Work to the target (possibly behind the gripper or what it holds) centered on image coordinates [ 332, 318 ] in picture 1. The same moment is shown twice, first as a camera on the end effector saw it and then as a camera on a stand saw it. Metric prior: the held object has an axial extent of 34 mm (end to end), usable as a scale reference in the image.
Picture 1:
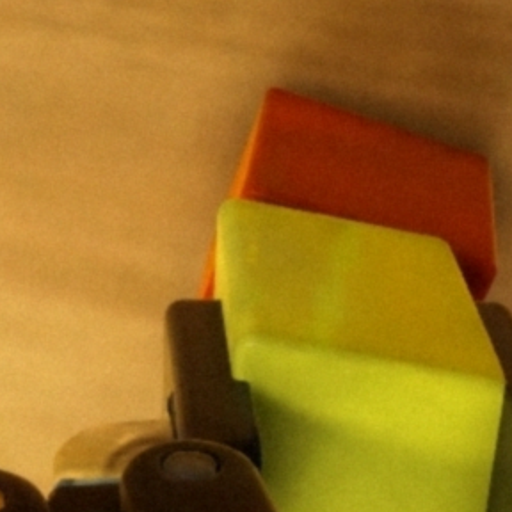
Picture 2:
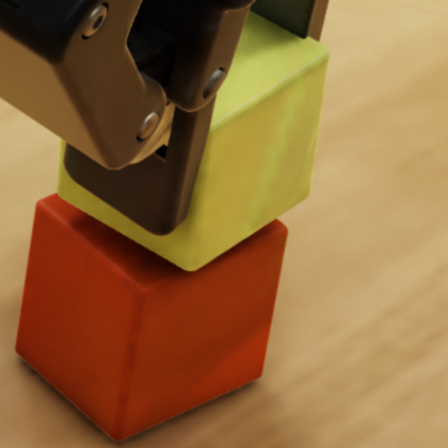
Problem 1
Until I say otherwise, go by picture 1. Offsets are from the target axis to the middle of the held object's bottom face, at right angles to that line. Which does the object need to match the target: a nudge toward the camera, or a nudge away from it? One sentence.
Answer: It needs a nudge away from the camera.

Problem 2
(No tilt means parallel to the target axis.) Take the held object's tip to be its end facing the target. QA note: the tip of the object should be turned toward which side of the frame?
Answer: Right

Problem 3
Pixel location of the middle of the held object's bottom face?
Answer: (326, 319)

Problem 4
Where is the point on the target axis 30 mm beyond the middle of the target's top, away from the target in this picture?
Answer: (316, 459)

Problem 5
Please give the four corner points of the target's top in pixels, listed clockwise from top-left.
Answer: (245, 181), (502, 269), (414, 445), (177, 363)

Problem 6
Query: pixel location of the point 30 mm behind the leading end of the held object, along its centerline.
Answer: (361, 458)

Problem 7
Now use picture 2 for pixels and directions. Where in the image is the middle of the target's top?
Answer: (163, 213)

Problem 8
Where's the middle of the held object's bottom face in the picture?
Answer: (183, 194)

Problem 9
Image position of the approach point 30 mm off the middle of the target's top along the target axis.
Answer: (188, 66)

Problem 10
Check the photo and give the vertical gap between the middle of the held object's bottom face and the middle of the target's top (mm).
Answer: 5.0 mm

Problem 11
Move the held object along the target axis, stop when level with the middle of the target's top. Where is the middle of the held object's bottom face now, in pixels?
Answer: (179, 218)

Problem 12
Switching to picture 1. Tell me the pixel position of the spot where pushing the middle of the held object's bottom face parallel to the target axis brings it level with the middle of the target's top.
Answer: (328, 299)
